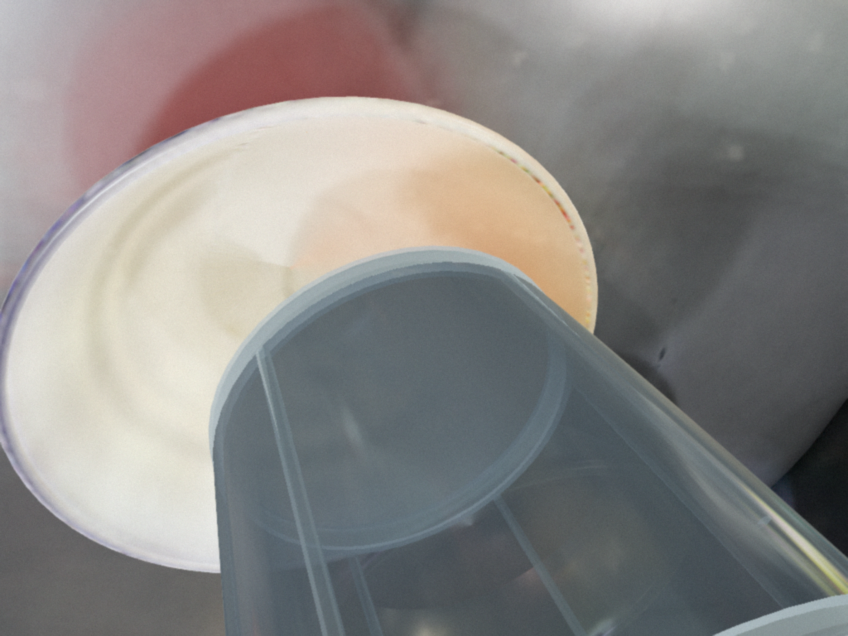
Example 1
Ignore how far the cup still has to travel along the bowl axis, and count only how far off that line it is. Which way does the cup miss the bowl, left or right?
right
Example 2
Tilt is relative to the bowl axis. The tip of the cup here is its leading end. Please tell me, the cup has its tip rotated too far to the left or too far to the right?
Too far to the left.
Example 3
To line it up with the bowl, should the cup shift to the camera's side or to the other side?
the camera's side
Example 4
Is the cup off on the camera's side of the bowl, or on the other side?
the other side
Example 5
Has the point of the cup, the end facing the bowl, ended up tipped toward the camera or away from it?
Away from it
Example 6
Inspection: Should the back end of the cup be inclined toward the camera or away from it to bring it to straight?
The back end should be inclined 2° away from the camera.
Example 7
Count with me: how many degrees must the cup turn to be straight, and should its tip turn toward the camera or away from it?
2 degrees, toward the camera.
